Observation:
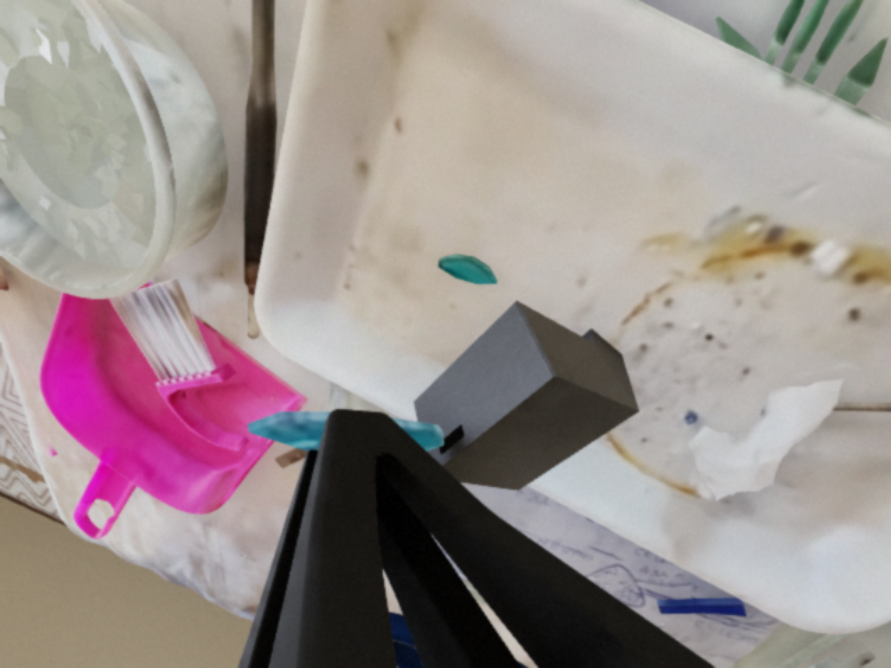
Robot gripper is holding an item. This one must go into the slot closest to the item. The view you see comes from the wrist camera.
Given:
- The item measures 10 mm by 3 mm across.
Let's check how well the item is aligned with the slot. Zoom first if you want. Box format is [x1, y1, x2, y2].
[390, 360, 530, 500]
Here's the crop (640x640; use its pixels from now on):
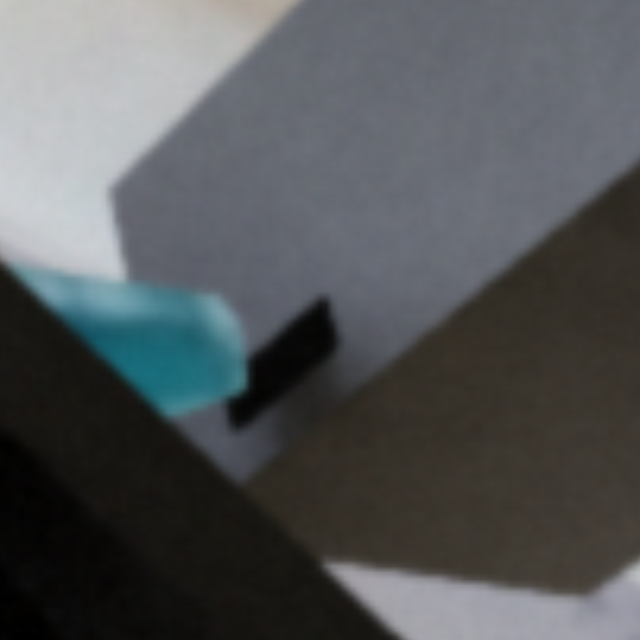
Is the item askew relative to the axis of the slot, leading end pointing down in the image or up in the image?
up
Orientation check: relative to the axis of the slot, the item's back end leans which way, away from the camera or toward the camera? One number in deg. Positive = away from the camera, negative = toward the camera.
-1
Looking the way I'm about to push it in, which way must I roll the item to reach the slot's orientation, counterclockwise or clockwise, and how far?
Clockwise, 21°.
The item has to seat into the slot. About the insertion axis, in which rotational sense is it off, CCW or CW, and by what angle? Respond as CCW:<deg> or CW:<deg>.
CCW:21
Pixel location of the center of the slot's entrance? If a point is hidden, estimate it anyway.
(278, 365)
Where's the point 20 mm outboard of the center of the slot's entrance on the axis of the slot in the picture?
(12, 306)
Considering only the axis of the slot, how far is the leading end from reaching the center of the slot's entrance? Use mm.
3.0 mm
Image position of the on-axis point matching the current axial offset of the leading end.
(241, 357)
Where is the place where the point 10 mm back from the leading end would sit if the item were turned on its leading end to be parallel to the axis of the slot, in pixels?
(111, 335)
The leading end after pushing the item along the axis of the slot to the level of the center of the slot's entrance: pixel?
(279, 371)
